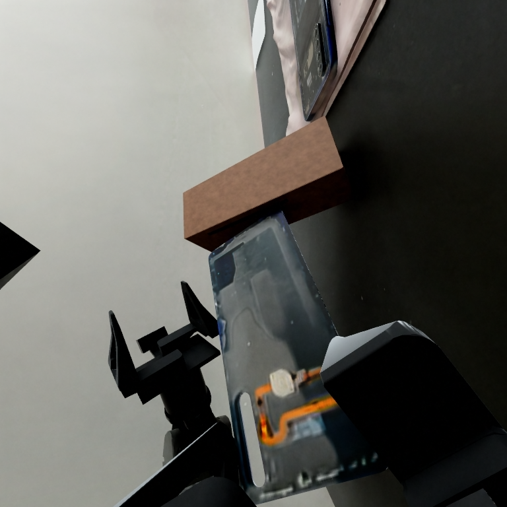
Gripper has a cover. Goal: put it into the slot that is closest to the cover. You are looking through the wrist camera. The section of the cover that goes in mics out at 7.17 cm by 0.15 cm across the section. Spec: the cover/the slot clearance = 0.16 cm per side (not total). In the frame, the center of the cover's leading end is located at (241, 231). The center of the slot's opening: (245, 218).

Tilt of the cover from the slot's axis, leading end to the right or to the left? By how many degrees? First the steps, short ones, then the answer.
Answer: Leading end at (241, 231)
50 mm back along its center line: (256, 280)
If it were straight, that would be at (249, 291)
The difference has a component of 8.4 px to the right
At about 1.44 px/mm, that's 8.4 / 1.44 = 5.8 mm
Its tail end leans asin(5.8 / 50) = 7° that way, so its leading end points to the left
Answer: left, 7 deg
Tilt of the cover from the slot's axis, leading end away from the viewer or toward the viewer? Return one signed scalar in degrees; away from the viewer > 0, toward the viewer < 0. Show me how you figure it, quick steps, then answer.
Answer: If it were straight, the cover would be seen about 60° from end-on
It's seen about 43° from end-on
Its tail end leans 60 - 43 = 17° toward the viewer, so its leading end points away from the viewer
Answer: 17
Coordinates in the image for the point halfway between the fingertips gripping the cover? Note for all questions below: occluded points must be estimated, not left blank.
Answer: (282, 393)
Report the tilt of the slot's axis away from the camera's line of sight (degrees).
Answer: 58 deg
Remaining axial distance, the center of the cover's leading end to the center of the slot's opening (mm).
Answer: 9.7 mm
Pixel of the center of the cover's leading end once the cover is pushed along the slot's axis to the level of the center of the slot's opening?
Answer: (240, 221)
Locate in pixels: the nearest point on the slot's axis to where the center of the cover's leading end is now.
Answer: (246, 229)
